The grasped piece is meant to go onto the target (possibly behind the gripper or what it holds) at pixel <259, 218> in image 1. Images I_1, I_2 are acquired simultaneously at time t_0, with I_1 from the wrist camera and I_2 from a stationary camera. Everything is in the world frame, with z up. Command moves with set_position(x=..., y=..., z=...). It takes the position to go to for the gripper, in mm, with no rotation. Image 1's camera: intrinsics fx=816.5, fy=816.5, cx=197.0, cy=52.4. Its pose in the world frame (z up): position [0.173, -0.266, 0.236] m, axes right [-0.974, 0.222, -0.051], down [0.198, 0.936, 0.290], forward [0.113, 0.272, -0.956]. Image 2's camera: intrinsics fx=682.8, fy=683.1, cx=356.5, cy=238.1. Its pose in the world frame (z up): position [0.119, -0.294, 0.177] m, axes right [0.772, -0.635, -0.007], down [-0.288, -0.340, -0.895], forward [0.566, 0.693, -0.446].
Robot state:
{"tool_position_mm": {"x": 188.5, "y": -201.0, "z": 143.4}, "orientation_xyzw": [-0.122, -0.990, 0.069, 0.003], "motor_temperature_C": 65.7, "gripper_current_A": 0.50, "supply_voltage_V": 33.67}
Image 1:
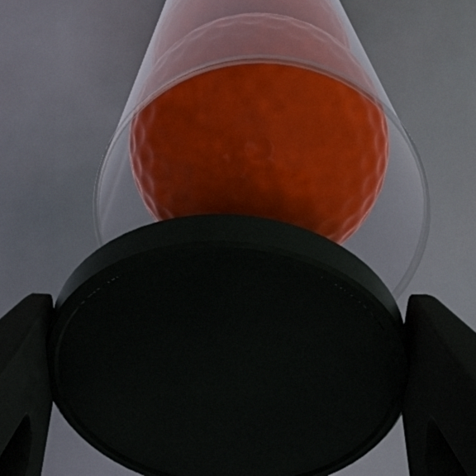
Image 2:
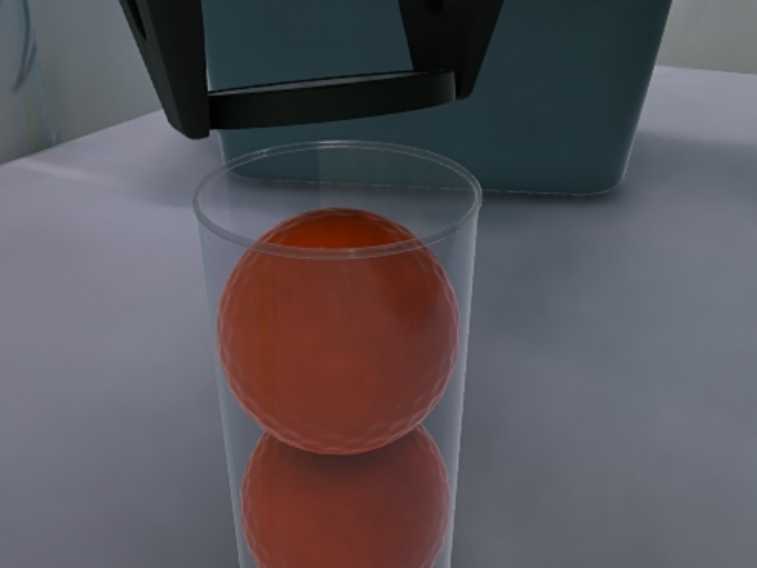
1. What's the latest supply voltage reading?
33.67 V
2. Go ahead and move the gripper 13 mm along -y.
set_position(x=188.5, y=-214.0, z=143.4)
